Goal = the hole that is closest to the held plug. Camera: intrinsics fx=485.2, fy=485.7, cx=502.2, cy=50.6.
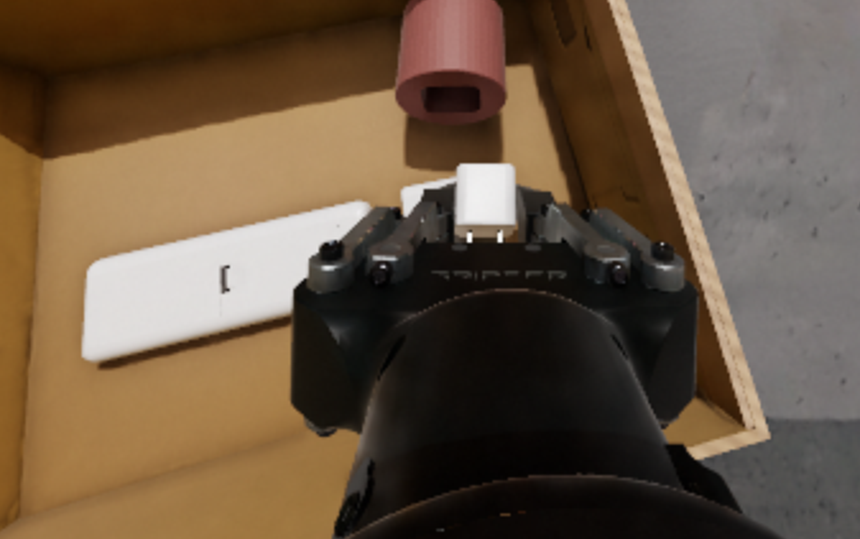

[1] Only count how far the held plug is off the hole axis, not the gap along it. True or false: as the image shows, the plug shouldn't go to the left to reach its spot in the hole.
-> False

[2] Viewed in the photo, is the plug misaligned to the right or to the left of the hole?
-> Right

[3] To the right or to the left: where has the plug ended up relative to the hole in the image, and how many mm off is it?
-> To the right, 16.2 mm

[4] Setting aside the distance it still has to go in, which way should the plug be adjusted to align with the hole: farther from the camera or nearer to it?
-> Nearer

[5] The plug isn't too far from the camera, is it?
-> Yes, it is.
